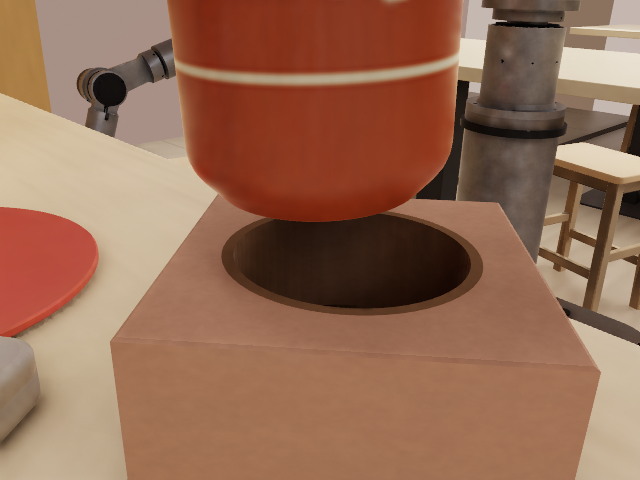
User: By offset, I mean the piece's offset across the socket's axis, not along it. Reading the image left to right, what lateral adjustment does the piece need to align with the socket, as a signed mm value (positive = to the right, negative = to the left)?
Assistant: +9 mm
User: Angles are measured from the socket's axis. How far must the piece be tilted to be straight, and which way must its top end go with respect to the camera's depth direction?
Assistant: 3 degrees, top end away from the camera
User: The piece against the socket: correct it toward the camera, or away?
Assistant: away
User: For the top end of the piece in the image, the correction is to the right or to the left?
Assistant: right
